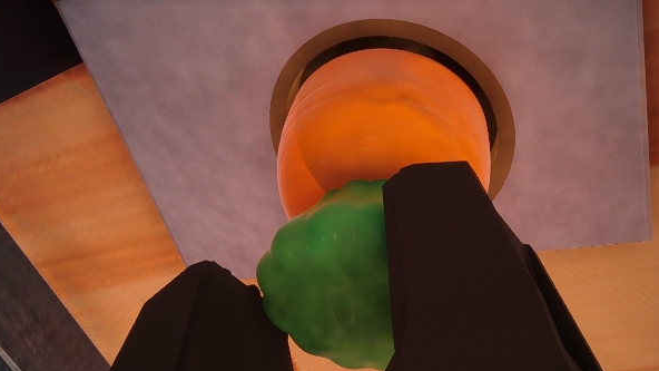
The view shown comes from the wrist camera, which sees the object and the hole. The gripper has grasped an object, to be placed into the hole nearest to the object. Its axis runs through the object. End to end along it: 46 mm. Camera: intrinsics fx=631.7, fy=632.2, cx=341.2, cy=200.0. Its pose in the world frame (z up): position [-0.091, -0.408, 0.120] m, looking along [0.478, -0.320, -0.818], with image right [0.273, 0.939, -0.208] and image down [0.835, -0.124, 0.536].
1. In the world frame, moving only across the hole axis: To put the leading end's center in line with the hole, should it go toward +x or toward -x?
+x
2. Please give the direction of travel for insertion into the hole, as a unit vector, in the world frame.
[0.00, 0.00, -1.00]
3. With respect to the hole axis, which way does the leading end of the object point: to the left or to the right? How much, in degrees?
5° left
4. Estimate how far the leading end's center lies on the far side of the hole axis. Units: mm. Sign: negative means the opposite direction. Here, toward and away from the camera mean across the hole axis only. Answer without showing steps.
-2.3
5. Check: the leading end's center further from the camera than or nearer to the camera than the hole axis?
nearer
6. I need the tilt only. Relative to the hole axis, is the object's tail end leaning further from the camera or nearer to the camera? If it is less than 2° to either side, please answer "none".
further
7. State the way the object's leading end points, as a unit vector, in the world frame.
[-0.10, -0.05, -0.99]
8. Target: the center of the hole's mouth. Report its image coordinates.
(385, 142)
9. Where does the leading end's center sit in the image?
(385, 139)
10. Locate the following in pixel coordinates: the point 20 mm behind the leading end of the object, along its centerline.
(375, 205)
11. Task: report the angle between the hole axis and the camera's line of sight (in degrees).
29
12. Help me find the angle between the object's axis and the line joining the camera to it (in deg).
33
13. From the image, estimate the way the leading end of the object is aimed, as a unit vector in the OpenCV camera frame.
[0.13, -0.61, 0.78]
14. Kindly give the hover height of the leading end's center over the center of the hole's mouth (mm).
3.3
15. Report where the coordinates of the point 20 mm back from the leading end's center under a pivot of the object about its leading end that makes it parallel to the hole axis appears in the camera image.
(366, 195)
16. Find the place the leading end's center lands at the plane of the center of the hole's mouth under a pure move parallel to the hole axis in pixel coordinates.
(387, 131)
